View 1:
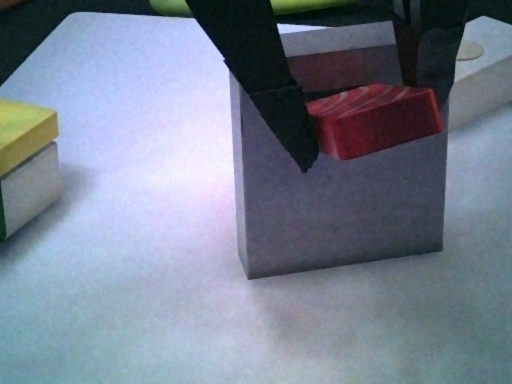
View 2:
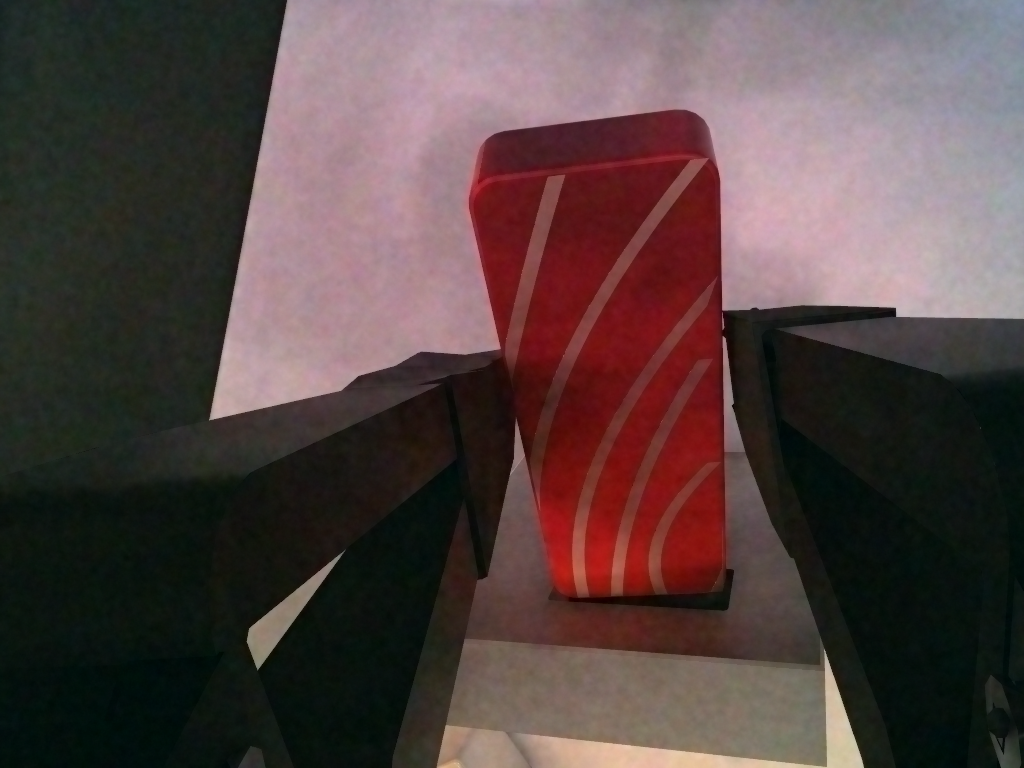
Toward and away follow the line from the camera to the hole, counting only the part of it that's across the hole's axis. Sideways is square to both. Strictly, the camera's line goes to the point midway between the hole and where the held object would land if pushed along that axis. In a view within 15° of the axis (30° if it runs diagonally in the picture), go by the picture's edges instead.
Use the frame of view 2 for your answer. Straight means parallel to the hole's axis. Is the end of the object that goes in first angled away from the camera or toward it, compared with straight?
away
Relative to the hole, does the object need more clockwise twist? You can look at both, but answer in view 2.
Yes.
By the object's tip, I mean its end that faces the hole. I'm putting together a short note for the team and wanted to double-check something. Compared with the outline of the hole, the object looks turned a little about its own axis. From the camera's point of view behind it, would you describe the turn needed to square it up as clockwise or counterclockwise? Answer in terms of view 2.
Clockwise
